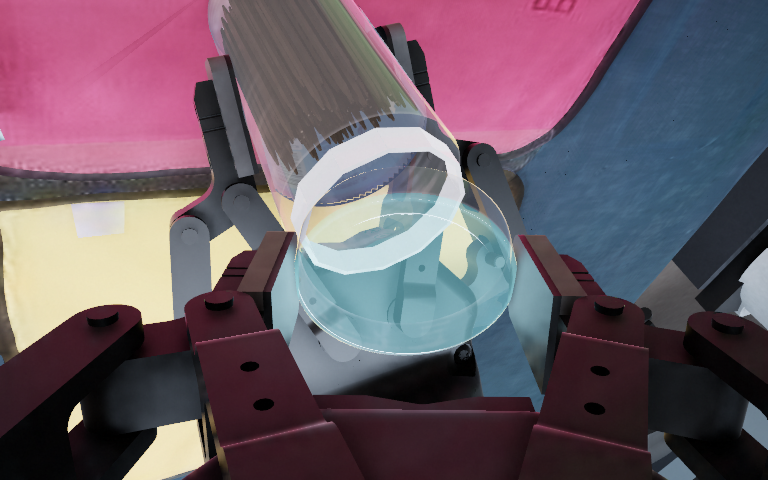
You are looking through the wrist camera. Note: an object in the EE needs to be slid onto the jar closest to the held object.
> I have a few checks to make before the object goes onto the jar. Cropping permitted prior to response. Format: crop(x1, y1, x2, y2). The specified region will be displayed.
crop(210, 20, 590, 400)
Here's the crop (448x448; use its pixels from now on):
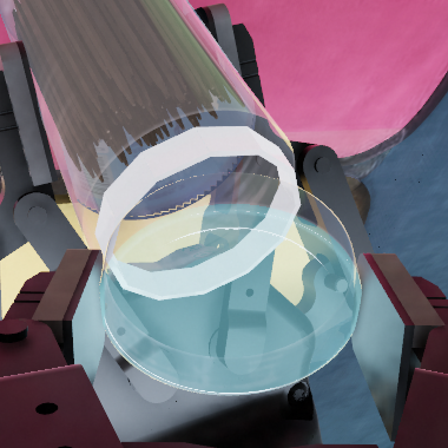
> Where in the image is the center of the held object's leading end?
[228, 274]
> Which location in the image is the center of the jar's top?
[206, 231]
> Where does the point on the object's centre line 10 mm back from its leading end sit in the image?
[229, 306]
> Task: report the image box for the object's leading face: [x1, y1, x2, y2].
[103, 170, 354, 358]
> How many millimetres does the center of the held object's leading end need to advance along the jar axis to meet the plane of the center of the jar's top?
14.0 mm
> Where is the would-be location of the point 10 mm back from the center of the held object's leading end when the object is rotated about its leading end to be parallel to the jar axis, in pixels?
[247, 309]
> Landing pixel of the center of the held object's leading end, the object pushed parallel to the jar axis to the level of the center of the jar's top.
[204, 230]
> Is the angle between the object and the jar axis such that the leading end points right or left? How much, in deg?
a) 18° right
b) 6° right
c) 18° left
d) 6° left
a
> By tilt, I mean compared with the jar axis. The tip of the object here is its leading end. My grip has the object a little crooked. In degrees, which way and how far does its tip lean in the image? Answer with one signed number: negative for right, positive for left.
-18°
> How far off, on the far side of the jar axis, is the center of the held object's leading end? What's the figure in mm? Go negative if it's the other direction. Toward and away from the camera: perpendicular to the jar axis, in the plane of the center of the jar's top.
-0.6
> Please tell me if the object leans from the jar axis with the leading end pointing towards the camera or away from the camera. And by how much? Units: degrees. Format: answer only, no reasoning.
away, 17°
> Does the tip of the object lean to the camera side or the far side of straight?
It leans to the far side, by 17°.
